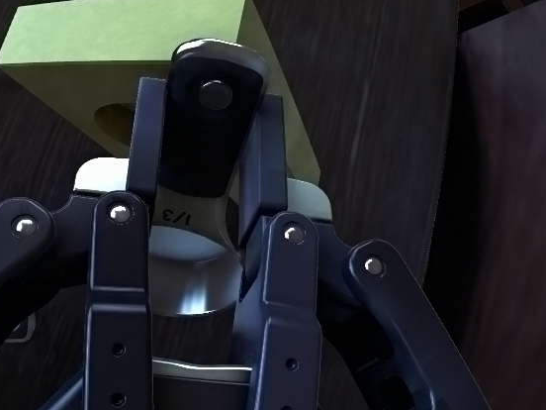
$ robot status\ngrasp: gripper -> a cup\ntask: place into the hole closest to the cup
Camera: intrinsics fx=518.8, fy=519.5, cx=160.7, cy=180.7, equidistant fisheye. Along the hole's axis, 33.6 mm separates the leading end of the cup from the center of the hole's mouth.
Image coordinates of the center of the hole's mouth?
[165, 136]
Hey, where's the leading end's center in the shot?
[175, 219]
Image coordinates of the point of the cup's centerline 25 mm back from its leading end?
[166, 270]
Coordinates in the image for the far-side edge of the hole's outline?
[162, 157]
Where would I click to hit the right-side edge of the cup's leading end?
[243, 234]
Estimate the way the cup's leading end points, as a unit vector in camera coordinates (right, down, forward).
[0.17, -0.73, 0.67]
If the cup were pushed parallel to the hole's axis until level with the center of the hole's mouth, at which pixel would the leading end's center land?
[194, 143]
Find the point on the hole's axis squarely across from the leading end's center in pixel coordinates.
[145, 212]
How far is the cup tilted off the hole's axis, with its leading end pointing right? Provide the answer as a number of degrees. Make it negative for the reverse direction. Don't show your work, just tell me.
-1.4
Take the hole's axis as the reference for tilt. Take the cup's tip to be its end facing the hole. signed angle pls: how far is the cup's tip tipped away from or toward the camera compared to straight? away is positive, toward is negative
+27.8°
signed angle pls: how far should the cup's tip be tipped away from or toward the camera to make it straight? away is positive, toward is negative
-27.8°
